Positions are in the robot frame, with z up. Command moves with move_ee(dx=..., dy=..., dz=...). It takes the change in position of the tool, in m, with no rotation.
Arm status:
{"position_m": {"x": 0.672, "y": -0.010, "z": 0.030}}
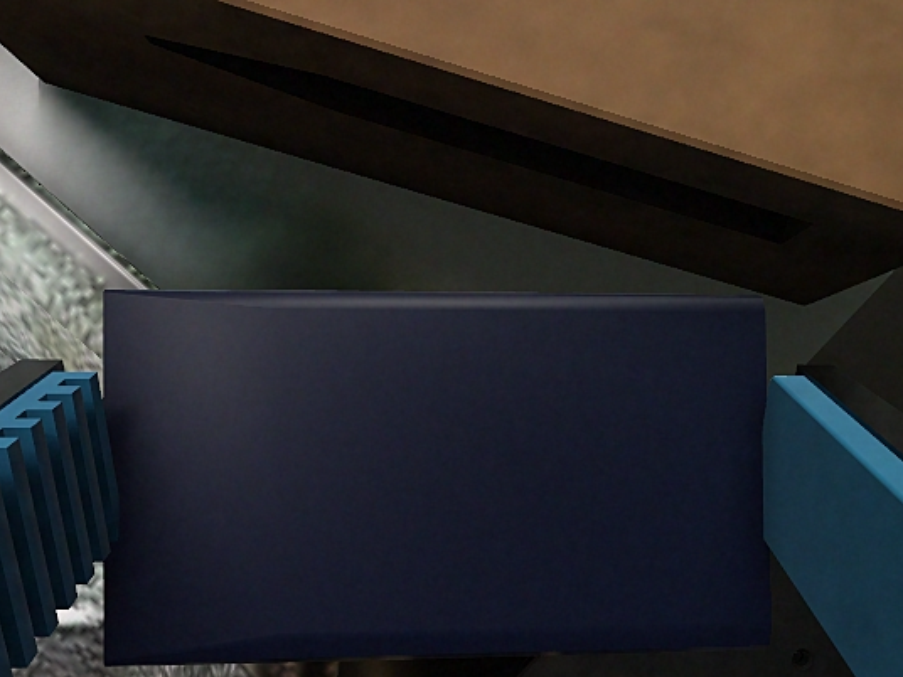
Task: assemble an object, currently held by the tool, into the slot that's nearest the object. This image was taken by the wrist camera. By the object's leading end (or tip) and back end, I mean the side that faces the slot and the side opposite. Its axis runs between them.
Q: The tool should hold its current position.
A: move_ee(dx=0.000, dy=0.000, dz=0.000)
